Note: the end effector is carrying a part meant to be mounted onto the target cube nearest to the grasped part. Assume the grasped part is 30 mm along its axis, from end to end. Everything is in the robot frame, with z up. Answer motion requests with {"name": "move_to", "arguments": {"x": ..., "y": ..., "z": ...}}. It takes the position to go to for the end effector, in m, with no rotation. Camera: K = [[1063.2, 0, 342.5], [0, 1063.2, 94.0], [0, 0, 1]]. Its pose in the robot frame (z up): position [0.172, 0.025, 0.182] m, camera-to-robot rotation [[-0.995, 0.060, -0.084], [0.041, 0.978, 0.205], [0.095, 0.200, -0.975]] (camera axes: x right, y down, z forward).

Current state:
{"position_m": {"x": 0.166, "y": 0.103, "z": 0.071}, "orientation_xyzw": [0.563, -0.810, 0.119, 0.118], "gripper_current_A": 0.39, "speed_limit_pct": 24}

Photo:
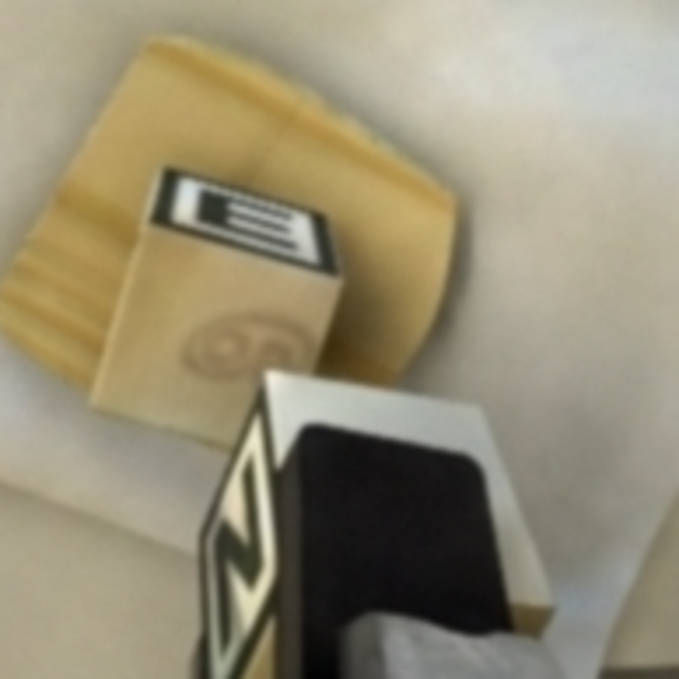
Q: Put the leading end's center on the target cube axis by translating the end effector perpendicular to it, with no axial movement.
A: {"name": "move_to", "arguments": {"x": 0.181, "y": 0.091, "z": 0.071}}
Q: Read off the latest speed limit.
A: 24%
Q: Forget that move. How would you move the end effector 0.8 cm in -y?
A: {"name": "move_to", "arguments": {"x": 0.166, "y": 0.095, "z": 0.071}}
